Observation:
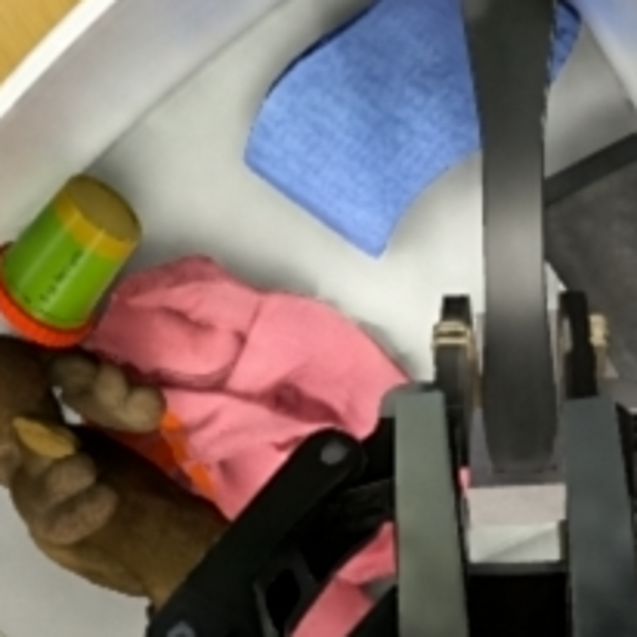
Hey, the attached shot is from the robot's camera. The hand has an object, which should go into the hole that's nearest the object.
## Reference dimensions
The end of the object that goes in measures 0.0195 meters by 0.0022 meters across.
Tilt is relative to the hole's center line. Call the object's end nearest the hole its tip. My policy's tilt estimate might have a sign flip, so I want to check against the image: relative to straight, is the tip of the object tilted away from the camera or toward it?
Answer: The tip is tilted away from the camera.
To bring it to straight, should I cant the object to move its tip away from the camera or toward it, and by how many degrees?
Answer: Tip toward the camera, 6°
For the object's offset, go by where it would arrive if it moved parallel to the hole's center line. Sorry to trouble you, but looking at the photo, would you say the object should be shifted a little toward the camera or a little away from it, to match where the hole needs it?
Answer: away
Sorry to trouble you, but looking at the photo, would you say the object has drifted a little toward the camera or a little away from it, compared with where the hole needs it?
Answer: toward
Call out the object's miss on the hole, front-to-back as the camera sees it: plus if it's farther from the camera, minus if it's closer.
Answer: -3.3 mm
